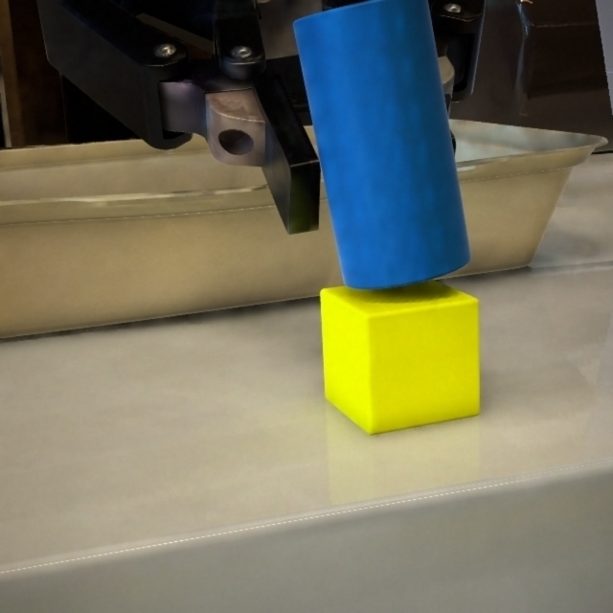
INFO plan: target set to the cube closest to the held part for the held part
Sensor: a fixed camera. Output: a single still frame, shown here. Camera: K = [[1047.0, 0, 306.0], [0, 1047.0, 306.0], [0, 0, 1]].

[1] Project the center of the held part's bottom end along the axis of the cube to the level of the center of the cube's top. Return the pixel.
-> (408, 289)
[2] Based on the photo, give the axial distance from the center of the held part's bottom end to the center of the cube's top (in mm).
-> 4.0 mm
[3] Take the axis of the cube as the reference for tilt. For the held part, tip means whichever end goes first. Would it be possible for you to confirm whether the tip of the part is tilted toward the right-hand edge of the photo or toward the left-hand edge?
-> It is tilted toward the right-hand edge.
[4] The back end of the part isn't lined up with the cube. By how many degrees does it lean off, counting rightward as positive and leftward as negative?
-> -9.7°
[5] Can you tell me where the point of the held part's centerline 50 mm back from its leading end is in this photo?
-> (365, 56)
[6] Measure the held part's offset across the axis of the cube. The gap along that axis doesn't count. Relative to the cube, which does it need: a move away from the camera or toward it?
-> toward
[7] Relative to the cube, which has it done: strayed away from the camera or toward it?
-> away
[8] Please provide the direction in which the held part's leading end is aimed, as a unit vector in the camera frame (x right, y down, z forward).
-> [0.21, 0.96, 0.20]
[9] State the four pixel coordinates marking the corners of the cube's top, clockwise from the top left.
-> (318, 287), (425, 273), (481, 298), (364, 315)
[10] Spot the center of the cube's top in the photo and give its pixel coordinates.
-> (397, 292)
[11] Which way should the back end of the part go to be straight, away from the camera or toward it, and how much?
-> Toward the camera, 2.2 degrees.
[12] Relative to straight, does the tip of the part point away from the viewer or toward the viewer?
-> toward
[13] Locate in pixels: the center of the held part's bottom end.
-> (407, 272)
